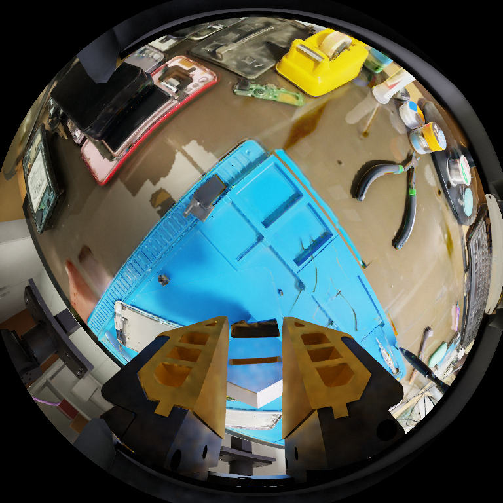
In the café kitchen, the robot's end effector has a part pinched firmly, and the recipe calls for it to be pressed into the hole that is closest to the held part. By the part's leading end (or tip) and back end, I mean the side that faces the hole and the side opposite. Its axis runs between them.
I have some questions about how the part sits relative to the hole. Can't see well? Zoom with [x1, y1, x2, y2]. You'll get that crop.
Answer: [210, 290, 310, 390]
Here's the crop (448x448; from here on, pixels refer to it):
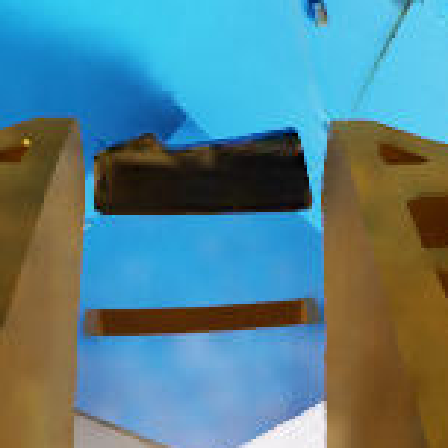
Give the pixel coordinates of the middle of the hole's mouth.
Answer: (201, 319)
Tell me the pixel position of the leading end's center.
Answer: (204, 212)
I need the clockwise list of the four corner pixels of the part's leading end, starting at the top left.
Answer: (98, 208), (310, 204), (312, 212), (96, 216)
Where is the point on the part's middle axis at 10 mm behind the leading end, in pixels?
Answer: (202, 140)
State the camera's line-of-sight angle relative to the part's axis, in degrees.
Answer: 60.3°
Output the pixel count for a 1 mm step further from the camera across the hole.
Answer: 4.7
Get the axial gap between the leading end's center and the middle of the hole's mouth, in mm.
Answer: 24.5 mm
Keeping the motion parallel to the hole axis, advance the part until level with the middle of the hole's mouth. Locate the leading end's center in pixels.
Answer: (210, 343)
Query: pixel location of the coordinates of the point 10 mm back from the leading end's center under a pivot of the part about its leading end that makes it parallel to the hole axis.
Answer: (201, 146)
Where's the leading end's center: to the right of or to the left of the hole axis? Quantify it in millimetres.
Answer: Right, 1.1 mm
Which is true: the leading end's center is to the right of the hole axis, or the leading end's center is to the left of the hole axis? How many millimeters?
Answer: Right, 1.1 mm
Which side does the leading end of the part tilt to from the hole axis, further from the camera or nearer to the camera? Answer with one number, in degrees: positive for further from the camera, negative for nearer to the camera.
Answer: -8.4
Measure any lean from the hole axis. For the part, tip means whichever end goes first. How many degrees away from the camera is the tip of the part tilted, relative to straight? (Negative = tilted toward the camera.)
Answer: -8.4°
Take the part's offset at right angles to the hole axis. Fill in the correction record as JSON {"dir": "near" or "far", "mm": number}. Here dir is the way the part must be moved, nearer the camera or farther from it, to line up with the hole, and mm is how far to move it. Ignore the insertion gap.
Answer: {"dir": "far", "mm": 5.1}
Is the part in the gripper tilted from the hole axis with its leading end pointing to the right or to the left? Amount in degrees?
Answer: Left, 1.0°
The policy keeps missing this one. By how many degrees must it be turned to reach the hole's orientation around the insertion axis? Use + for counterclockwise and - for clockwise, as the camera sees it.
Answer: 3.0°
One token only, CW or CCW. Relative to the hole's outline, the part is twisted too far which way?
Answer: CW
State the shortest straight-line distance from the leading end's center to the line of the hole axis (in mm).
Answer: 5.2 mm
